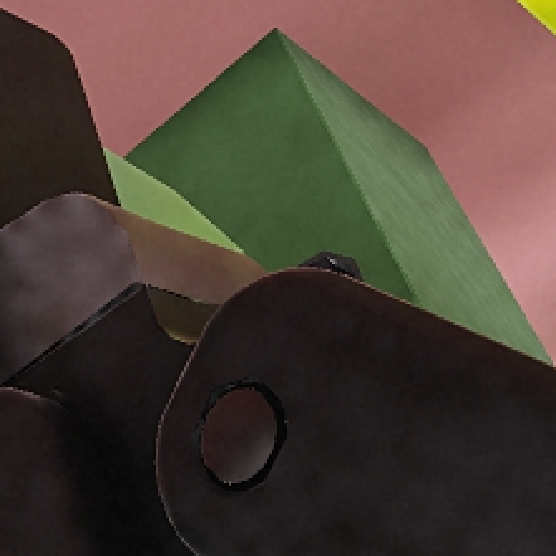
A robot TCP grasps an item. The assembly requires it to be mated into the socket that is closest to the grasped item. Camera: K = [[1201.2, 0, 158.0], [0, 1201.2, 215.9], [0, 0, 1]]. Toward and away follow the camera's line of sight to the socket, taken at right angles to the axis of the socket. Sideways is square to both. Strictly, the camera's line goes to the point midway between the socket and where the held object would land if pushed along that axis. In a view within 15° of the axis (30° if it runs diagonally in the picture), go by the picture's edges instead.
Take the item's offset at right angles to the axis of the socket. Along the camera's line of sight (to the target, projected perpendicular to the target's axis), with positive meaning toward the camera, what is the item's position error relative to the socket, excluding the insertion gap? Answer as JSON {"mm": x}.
{"mm": 1.7}
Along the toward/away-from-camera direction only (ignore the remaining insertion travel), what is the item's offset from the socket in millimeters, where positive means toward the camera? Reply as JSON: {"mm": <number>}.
{"mm": 1.7}
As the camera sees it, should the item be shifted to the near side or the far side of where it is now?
the far side
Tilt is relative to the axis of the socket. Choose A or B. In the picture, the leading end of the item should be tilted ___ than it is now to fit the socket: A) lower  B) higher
A
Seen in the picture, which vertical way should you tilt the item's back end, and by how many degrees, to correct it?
Up, 4°
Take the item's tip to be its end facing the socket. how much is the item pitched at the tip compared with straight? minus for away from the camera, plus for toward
-5°
